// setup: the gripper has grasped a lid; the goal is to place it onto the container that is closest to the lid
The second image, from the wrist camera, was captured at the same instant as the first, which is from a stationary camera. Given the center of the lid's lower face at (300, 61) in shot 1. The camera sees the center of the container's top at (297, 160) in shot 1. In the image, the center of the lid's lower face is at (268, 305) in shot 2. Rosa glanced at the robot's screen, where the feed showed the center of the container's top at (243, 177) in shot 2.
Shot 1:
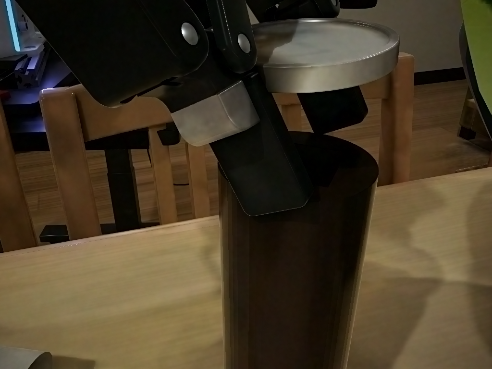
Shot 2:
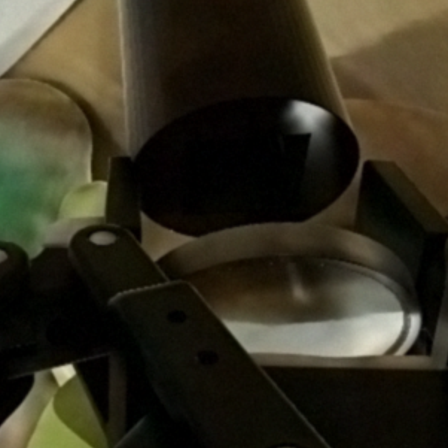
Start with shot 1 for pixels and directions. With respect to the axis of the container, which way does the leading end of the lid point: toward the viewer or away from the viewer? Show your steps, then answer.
If it were straight, the lid would be seen about 77° from end-on
It's seen about 74° from end-on
Its rear end leans 77 - 74 = 3° toward the viewer, so its leading end points away from the viewer
So: away

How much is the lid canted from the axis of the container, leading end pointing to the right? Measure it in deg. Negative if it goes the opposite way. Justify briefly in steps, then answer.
Leading end at (300, 61)
10 mm back along its center line: (300, 27)
If it were straight, that would be at (302, 27)
The difference has a component of 2.4 px to the left
At about 3.43 px/mm, that's 2.4 / 3.43 = 0.7 mm
Its rear end leans asin(0.7 / 10) = 4° that way, so its leading end points to the right
So: 4

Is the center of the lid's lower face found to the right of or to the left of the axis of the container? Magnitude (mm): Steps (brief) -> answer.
Leading end at (300, 61), container at (297, 160)
Gap along the axis ≈ 33.7 mm
Pushed straight on, it lands at (294, 160)
Its miss has a component of 2.5 px to the left
Scale that way ≈ 2.95 px/mm
Offset = 2.5 / 2.95 = 0.8 mm
So: 0.8 mm left

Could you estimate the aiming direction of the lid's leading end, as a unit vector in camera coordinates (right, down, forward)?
[0.07, 0.85, 0.52]

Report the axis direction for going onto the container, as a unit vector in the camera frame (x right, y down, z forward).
[0.00, 0.88, 0.48]

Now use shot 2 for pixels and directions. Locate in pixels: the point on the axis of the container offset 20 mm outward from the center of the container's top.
(257, 249)

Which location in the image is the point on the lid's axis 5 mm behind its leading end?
(271, 328)

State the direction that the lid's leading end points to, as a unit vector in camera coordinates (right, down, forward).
[0.03, -0.71, 0.71]

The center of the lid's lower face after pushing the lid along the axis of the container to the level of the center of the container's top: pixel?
(242, 175)

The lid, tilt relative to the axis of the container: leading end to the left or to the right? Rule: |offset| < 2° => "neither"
right

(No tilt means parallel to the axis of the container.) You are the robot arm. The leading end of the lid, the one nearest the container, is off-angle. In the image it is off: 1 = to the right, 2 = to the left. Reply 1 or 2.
1

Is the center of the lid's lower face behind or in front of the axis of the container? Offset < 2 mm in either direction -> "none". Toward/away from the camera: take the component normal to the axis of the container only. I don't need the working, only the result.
none
